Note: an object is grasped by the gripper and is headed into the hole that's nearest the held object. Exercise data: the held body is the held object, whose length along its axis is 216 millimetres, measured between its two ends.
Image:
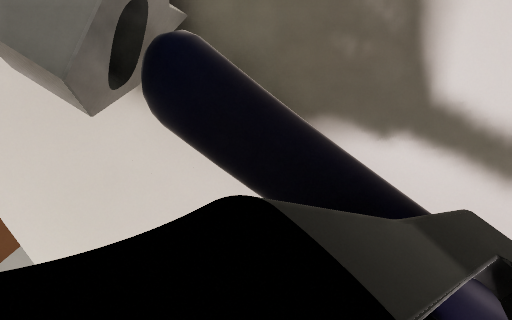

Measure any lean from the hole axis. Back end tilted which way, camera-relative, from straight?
Toward the camera.
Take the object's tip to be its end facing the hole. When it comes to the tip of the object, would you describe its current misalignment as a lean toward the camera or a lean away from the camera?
Away
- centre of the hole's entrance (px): [128, 47]
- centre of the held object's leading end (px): [151, 63]
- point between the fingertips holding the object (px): [452, 263]
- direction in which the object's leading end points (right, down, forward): [-0.77, -0.58, 0.24]
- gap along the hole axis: 7.1 mm
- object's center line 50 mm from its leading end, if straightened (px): [313, 165]
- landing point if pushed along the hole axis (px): [128, 48]
